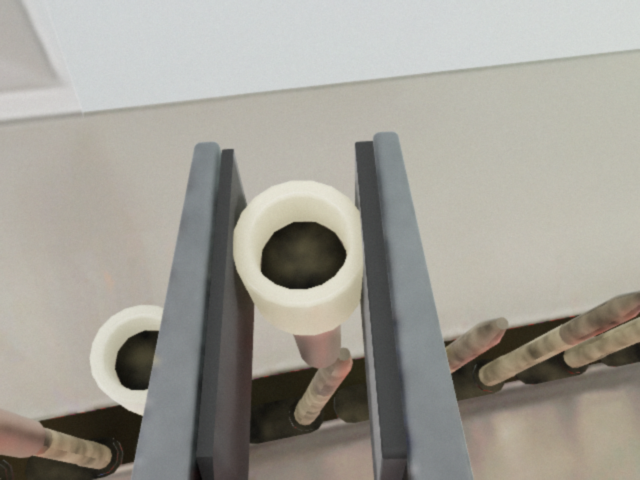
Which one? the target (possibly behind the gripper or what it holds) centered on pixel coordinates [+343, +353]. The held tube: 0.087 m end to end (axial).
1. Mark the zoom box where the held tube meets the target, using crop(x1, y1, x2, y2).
crop(270, 280, 390, 400)
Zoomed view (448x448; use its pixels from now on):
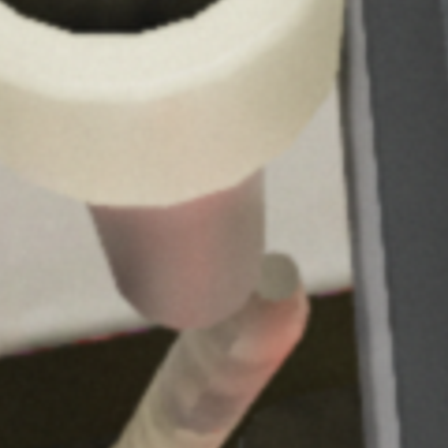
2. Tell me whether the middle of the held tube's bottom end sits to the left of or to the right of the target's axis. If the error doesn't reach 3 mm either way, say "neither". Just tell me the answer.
Left
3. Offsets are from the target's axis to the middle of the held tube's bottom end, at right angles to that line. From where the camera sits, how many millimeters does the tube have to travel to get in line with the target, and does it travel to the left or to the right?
7.6 mm, to the right
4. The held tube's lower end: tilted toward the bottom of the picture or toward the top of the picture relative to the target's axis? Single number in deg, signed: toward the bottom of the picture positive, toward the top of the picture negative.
-2
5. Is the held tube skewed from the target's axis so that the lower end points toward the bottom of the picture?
No
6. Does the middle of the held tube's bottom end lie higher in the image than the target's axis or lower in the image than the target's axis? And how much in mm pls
0.7 mm higher
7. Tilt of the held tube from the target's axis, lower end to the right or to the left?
Right
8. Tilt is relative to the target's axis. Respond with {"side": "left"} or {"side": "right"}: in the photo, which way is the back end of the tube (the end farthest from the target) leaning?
{"side": "left"}
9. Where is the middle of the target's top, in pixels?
(275, 276)
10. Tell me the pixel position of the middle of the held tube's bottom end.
(186, 251)
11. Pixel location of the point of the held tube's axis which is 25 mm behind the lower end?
(173, 179)
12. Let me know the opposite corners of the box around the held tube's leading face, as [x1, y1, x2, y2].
[108, 175, 265, 329]
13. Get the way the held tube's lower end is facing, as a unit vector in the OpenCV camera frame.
[0.04, 0.36, 0.93]
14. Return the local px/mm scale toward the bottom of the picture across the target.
12.5
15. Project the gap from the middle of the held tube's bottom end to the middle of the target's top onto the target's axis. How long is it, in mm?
Unclear when looking along the axis: probably 2 to 21 mm. A look from the side would help.
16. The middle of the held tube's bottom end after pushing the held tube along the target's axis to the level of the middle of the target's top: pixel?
(180, 265)
